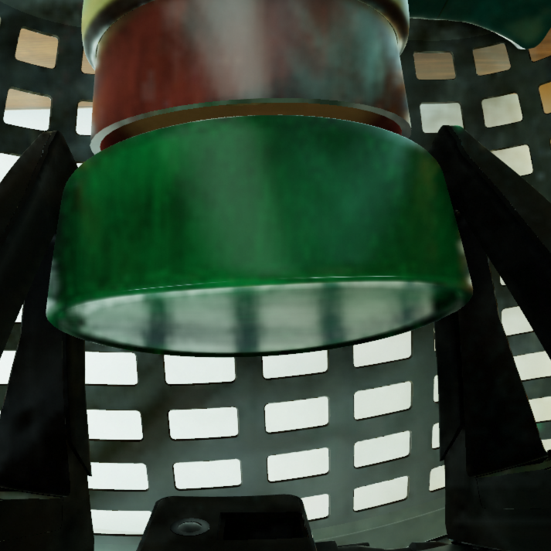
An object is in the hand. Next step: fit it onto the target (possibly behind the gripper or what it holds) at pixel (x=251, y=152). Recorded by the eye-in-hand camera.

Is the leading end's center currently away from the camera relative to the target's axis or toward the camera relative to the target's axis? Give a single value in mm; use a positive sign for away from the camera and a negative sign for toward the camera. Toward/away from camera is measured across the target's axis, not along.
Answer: -2.4

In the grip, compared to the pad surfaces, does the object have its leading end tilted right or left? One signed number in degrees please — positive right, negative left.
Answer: 0

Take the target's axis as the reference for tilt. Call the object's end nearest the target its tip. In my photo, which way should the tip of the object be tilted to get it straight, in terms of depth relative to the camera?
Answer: Toward the camera
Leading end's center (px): (255, 222)
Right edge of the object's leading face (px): (435, 206)
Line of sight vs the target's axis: 76°
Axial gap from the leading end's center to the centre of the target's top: 13.2 mm
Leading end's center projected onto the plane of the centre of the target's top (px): (251, 149)
